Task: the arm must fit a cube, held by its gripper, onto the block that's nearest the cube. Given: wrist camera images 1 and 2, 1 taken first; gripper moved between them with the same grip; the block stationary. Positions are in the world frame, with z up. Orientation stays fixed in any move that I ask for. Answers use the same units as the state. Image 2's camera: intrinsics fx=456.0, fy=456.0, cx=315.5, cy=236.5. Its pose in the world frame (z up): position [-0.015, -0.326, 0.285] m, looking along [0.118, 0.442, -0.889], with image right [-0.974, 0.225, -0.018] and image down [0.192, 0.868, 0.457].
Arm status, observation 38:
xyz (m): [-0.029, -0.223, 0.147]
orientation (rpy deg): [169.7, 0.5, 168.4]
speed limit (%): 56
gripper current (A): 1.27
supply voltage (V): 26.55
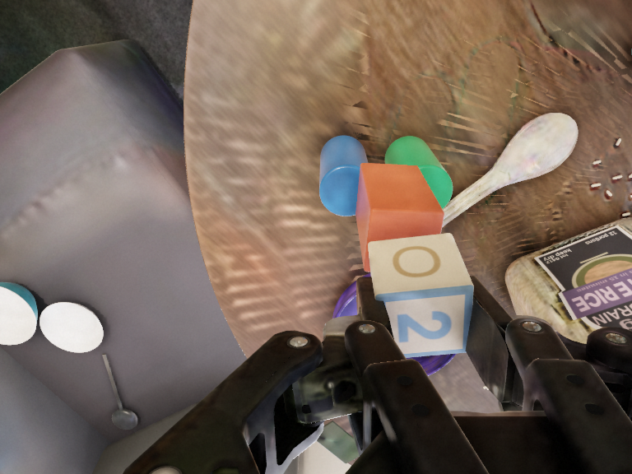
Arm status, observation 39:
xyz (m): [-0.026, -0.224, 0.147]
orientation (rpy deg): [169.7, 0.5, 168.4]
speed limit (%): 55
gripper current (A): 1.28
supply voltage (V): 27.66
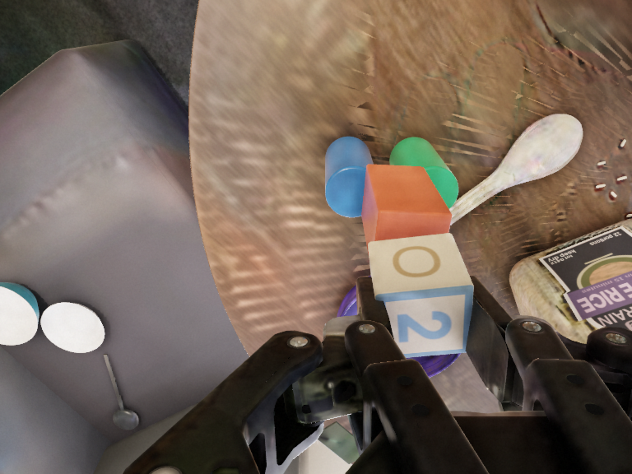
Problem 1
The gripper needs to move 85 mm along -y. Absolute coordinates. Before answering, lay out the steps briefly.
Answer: Now at [-0.026, -0.224, 0.147]
Move by [0.000, -0.085, 0.000]
x: -0.026 + 0.000 = -0.026
y: -0.224 - 0.085 = -0.309
z: 0.147 + 0.000 = 0.147
So: [-0.026, -0.309, 0.147]
